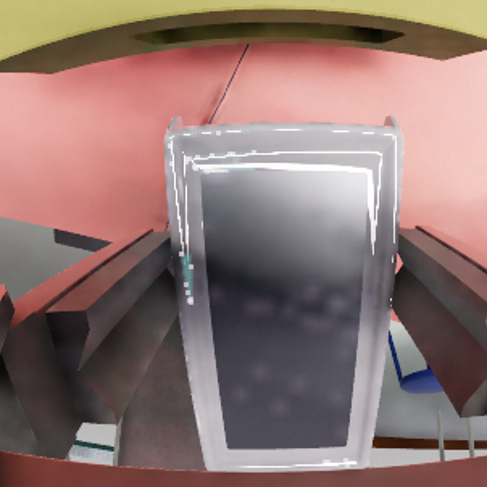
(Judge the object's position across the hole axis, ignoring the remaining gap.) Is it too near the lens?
No
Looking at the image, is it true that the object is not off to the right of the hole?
No
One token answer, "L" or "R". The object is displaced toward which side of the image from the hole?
R
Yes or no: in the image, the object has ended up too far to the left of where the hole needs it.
No
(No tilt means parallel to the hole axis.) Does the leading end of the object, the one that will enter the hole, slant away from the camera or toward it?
away
